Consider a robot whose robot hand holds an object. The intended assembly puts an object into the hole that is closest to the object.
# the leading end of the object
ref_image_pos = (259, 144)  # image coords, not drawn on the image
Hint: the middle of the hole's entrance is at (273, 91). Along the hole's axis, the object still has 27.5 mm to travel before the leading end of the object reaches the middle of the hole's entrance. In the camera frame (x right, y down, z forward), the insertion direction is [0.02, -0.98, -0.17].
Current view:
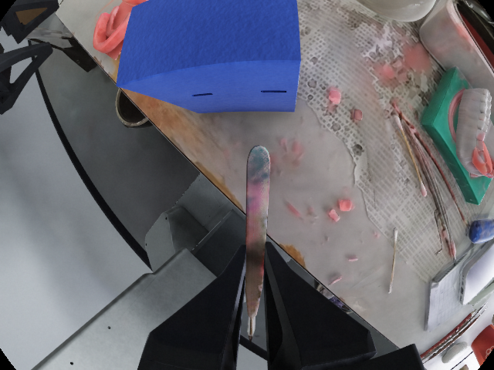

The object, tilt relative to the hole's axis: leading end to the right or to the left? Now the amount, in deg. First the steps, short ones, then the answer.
Leading end at (259, 144)
50 mm back along its center line: (255, 239)
If it were straight, that would be at (255, 238)
The difference has a component of 0.1 px to the right
At about 1.84 px/mm, that's 0.1 / 1.84 = 0.1 mm
Its rear end leans asin(0.1 / 50) = 0° that way
Final answer: 0°
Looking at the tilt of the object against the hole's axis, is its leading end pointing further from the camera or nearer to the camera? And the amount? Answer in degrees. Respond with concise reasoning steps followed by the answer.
If it were straight, the object would be seen about 89° from end-on
It's seen about 87° from end-on
Its rear end leans 89 - 87 = 2° nearer to the camera, so its leading end points further from the camera
Final answer: 2° further
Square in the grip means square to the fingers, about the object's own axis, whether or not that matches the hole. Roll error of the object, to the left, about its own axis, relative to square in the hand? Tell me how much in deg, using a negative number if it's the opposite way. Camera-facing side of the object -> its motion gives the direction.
3
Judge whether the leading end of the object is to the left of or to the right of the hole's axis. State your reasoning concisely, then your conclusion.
Leading end at (259, 144), hole at (273, 91)
Gap along the axis ≈ 27.5 mm
Pushed straight in, it lands at (260, 91)
Its miss has a component of 13.4 px to the left
Scale that way ≈ 2.0 px/mm
Offset = 13.4 / 2.0 = 6.7 mm
Final answer: left
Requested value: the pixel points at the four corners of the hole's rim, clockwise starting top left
(260, 90), (286, 90), (286, 92), (261, 92)
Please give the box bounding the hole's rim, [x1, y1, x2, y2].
[260, 90, 286, 92]
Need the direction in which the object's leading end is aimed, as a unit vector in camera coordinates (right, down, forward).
[0.03, -0.99, -0.14]
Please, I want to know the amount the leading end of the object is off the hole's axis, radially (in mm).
6.9
